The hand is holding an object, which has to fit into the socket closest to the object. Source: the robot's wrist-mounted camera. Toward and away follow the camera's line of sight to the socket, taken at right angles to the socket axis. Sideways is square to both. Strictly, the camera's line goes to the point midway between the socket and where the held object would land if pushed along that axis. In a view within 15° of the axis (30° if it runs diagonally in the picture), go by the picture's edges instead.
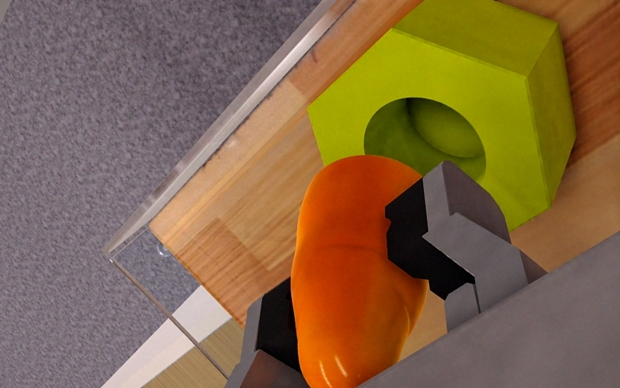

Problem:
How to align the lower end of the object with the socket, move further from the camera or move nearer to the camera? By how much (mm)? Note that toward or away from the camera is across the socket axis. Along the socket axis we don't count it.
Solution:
1.9 mm nearer

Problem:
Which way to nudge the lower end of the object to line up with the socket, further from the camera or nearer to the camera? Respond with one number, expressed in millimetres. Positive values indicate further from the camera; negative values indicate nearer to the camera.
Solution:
-1.9

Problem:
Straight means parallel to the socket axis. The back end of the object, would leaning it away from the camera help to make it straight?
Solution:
Yes

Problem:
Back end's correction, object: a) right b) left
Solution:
b

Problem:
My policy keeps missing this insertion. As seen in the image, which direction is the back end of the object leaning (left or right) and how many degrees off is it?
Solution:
Right, 11 degrees

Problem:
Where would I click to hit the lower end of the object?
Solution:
(373, 216)

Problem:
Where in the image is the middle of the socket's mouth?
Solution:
(422, 156)

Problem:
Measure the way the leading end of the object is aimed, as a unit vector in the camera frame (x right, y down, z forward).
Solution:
[0.21, -0.48, 0.85]

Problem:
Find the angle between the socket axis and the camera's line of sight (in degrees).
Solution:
31

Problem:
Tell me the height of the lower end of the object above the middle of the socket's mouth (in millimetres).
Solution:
29.8

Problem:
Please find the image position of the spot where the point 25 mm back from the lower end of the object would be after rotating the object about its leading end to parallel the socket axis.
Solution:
(327, 277)

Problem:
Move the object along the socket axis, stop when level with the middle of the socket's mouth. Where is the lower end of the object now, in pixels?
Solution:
(415, 159)
